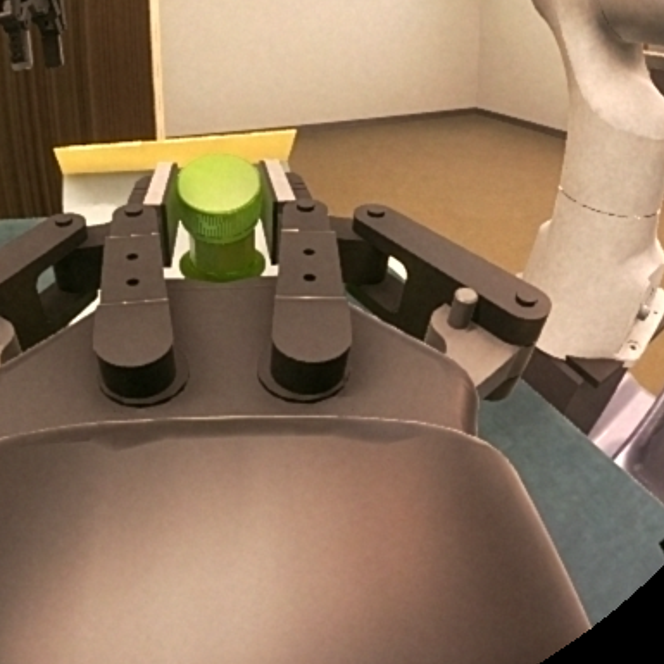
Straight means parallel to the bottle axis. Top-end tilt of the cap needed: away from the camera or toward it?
The top end needs tilting 26° away from the camera.
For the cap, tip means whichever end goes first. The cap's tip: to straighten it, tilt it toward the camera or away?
Toward, by 26°.
